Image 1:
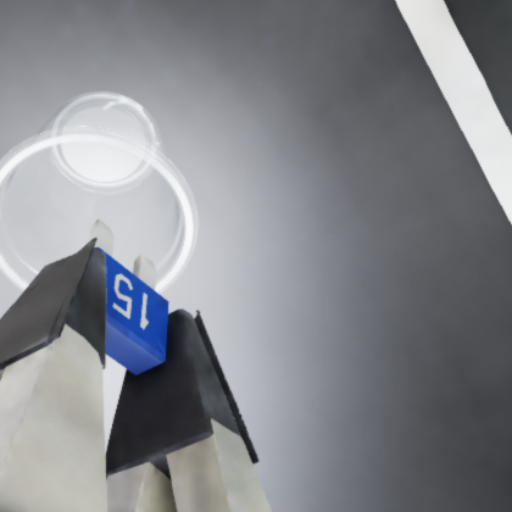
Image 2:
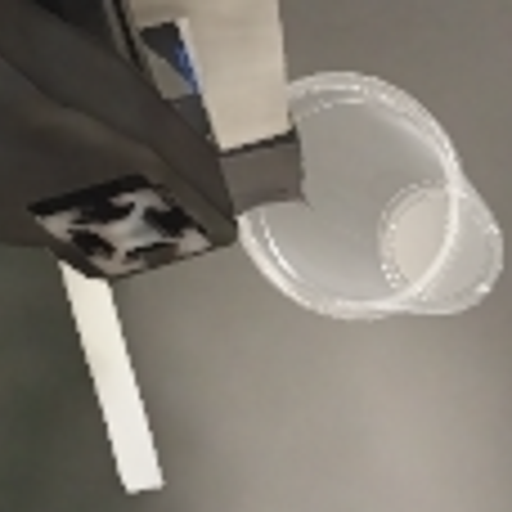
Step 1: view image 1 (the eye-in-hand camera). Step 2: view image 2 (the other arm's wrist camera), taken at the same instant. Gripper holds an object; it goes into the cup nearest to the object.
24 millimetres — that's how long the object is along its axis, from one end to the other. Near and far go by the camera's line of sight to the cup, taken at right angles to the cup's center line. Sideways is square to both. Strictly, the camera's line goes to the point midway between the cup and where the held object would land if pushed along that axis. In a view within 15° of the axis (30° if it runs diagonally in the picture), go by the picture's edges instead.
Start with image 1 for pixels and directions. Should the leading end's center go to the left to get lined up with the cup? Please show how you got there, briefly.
Leading end at [125, 240], cup at [87, 227]
Gap along the axis ≈ 3.2 mm
Pushed straight in, it lands at [126, 231]
Its miss has a component of 38.9 px to the right
Scale that way ≈ 5.08 px/mm
Offset = 38.9 / 5.08 = 7.7 mm
=> Yes

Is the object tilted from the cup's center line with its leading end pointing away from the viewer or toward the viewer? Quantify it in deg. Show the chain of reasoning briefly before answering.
If it were straight, the object would be seen about 35° from end-on
It's seen about 48° from end-on
Its tail end leans 48 - 35 = 13° away from the viewer, so its leading end points toward the viewer
=> Toward, 13°
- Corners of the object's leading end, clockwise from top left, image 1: [94, 219], [99, 216], [155, 261], [150, 264]
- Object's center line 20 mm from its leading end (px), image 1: [115, 325]
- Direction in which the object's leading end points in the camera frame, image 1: [0.08, -0.62, 0.78]
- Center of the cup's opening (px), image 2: [345, 196]
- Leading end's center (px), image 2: [295, 171]
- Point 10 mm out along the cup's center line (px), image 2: [312, 178]
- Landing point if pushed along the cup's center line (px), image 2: [306, 177]
